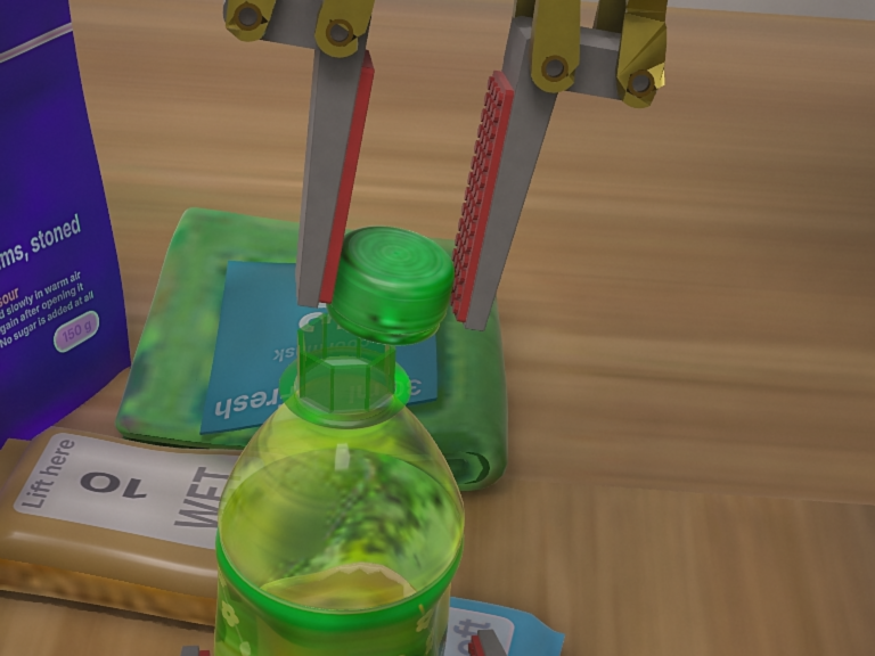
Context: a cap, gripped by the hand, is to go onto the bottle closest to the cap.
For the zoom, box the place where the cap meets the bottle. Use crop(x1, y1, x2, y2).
crop(190, 160, 480, 450)
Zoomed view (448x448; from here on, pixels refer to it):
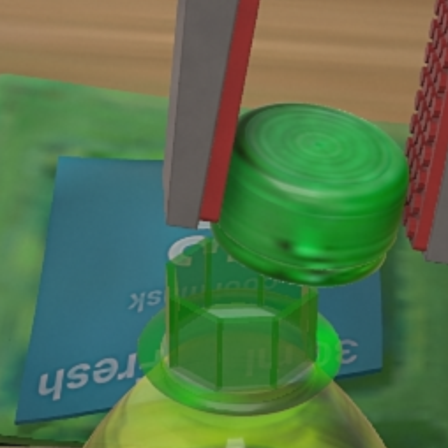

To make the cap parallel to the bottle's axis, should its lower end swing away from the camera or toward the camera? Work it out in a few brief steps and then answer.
Lower end at [298, 237]
10 mm back along its center line: [310, 183]
If it were straight, that would be at [300, 184]
The difference has a component of 1.6 px away from the camera
At about 3.6 px/mm, that's 1.6 / 3.6 = 0.4 mm
Its top leans asin(0.4 / 10) = 2° that way, so its lower end points toward the camera
Final answer: away

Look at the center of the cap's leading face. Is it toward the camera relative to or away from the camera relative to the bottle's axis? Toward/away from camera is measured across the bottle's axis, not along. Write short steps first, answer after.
Lower end at [298, 237], bottle at [241, 278]
Gap along the axis ≈ 3.0 mm
Pushed straight on, it lands at [297, 252]
Its miss has a component of 27.6 px away from the camera
Scale that way ≈ 3.72 px/mm
Offset = 27.6 / 3.72 = 7.4 mm
Final answer: away
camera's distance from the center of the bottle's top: 41.7 cm
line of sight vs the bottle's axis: 54°
